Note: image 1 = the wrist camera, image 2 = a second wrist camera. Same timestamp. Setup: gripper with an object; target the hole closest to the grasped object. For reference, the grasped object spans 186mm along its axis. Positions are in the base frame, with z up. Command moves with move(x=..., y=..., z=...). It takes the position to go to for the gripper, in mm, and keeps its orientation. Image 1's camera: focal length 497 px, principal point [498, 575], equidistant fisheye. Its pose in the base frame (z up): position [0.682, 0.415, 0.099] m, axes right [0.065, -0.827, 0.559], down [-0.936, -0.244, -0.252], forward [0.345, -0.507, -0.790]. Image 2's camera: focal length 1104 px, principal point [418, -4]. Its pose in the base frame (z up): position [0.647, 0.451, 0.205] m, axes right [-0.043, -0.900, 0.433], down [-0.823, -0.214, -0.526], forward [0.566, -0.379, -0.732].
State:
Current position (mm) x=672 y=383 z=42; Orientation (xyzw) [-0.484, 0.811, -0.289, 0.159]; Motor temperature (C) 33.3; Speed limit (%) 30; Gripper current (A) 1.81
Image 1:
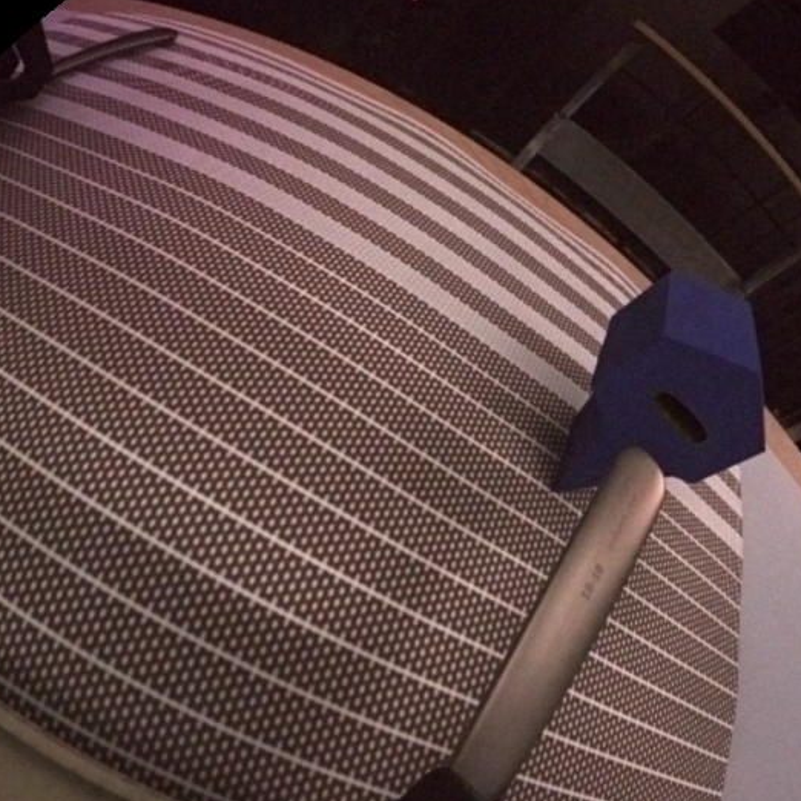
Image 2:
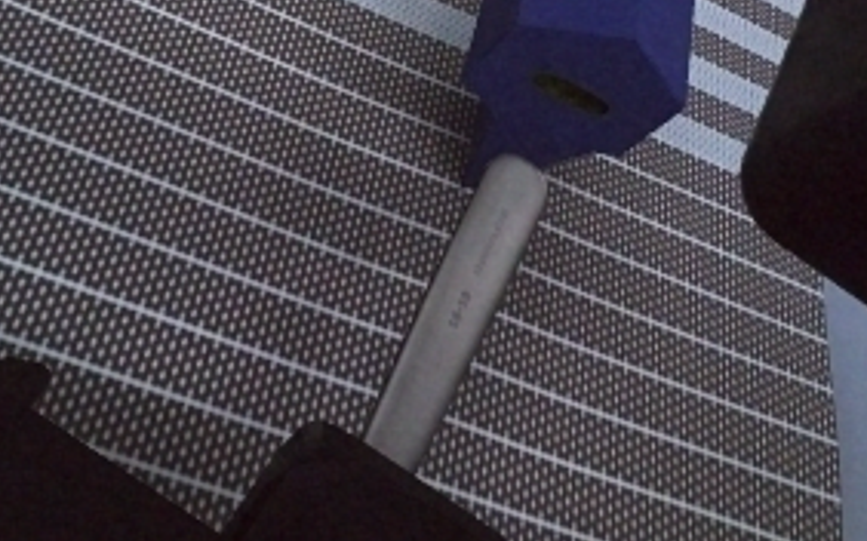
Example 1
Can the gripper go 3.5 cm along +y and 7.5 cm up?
move(x=672, y=418, z=117)
